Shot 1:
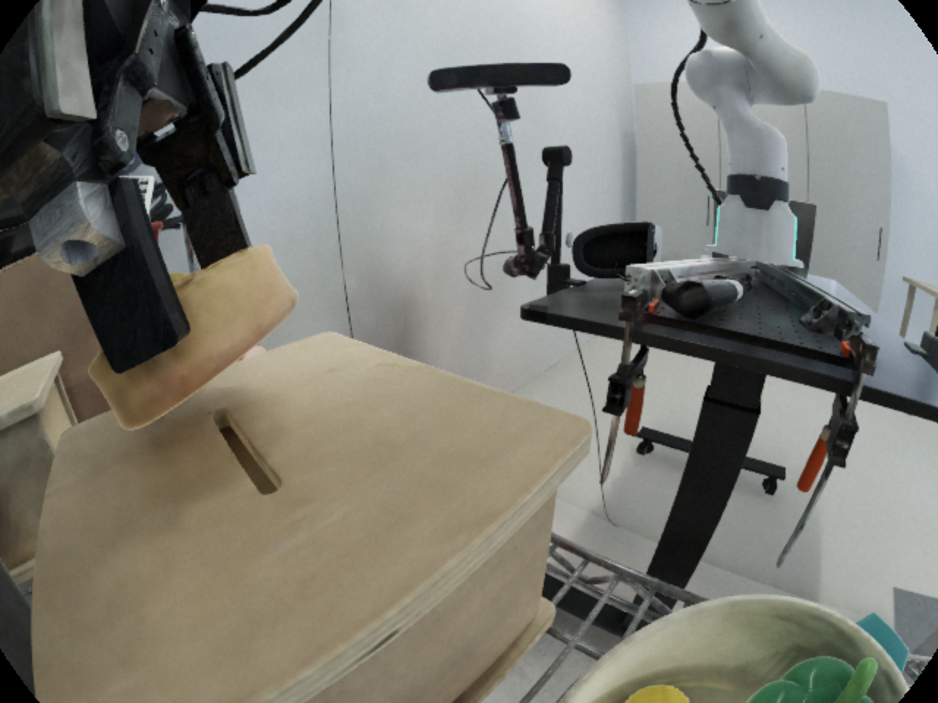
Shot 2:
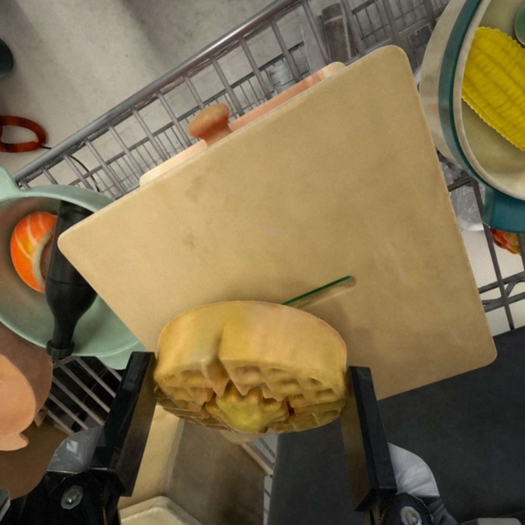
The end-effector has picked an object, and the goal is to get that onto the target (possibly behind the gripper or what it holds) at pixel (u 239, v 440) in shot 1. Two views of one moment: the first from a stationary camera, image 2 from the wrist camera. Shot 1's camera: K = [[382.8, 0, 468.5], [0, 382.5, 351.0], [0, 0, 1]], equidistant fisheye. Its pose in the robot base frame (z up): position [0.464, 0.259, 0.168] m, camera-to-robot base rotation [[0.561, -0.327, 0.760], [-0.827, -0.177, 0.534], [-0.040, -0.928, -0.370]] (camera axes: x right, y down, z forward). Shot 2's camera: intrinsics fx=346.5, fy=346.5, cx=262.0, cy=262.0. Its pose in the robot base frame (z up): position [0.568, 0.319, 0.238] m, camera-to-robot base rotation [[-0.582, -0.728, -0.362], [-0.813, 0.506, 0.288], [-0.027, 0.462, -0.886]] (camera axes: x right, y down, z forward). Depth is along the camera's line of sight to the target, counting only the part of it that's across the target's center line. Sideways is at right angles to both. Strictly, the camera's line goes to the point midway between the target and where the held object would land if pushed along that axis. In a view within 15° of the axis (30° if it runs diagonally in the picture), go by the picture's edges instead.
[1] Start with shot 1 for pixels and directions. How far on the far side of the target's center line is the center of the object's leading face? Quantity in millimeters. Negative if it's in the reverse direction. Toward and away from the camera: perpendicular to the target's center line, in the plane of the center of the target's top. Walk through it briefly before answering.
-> Shot 1: leading end at (210,361), target at (239,440)
Shot 2: leading end at (252,349), target at (291,305)
Let g be the gap along the axis, d the offset away from shot 1's camera, and s the offset to the right in shot 1
s ≈ -1.1 mm
In shot 1 it looks 26.7 mm out along the axis: 0.88 g + 0.47 d = 26.7
In shot 2 it looks -17.2 mm across the axis (right is positive): -0.97 d - 0.26 s = -17.2
Solving: g = 20.7 mm, d = 18.0 mm
Answer: 18.0
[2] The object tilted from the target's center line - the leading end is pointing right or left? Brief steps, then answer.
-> Leading end at (210,361)
10 mm back along its center line: (193,334)
If it were straight, that would be at (202,331)
The difference has a component of 9.5 px left
At about 3.0 px/mm, that's 9.5 / 3.0 = 3.2 mm
Its rear end leans asin(3.2 / 10) = 19° that way, so its leading end points right
Answer: Right
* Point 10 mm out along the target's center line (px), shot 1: (229,411)
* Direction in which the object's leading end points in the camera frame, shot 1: [0.38, 0.82, 0.43]
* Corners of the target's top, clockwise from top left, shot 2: (47,240), (402,33), (501,361), (232,449)
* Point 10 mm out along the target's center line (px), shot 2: (292,319)
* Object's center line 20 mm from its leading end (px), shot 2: (248,399)
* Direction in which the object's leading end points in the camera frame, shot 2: [0.05, -0.74, 0.66]
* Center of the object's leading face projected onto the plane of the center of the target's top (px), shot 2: (254,318)
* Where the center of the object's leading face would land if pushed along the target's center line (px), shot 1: (227,417)
